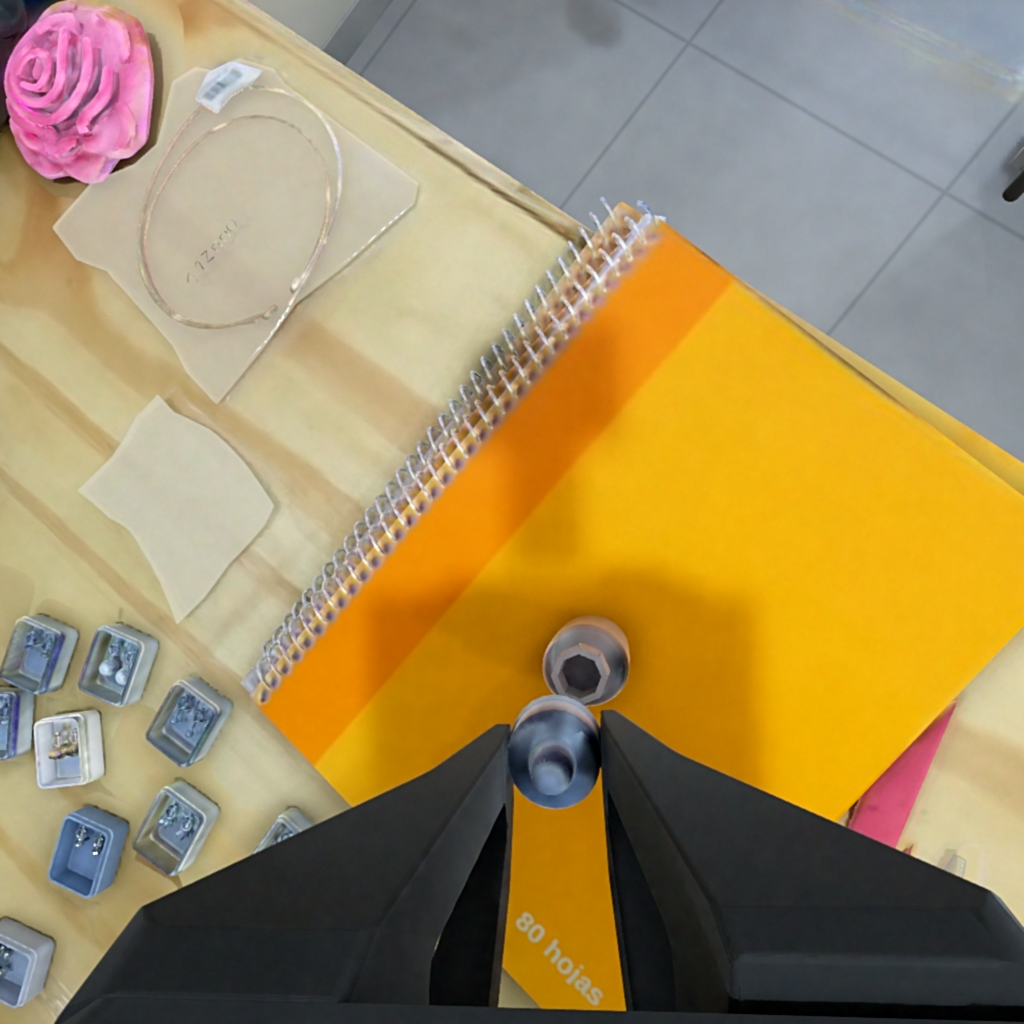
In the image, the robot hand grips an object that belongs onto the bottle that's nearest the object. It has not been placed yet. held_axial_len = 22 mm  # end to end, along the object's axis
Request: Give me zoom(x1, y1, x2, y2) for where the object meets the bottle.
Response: zoom(490, 610, 700, 820)
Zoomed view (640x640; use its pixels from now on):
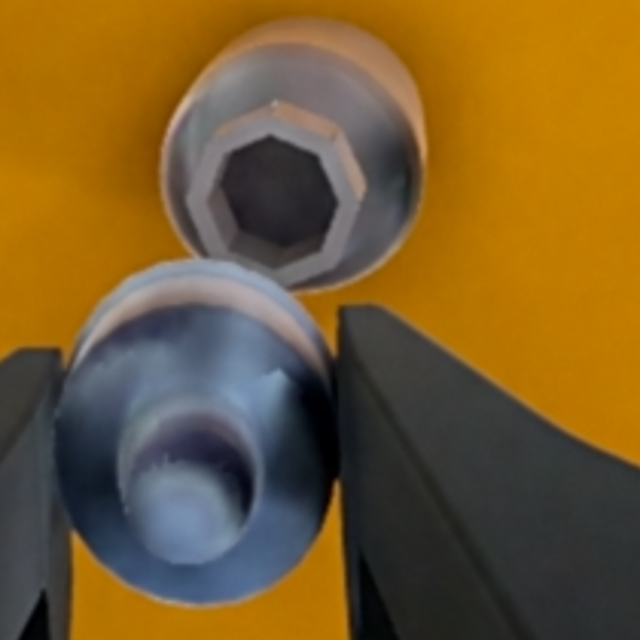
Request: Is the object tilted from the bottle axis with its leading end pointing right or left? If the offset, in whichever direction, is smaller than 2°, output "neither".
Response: left
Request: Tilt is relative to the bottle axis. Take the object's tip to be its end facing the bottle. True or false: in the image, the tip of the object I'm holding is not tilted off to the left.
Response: False
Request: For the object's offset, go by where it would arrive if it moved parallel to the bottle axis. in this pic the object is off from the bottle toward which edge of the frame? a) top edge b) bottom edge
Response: b
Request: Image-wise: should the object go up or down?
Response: Up
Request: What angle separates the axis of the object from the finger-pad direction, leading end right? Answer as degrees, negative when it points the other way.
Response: 1.2
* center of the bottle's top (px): x=272, y=201
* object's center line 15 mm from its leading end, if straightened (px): x=166, y=483
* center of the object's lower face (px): x=205, y=404
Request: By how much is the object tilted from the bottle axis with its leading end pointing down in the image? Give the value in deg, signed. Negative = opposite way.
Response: 3.2
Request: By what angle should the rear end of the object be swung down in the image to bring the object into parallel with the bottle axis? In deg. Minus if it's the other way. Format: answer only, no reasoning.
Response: 3.2
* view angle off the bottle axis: 11.4°
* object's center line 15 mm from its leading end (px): x=195, y=468
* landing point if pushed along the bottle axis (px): x=257, y=296
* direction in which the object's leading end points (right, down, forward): [0.10, 0.13, 0.99]
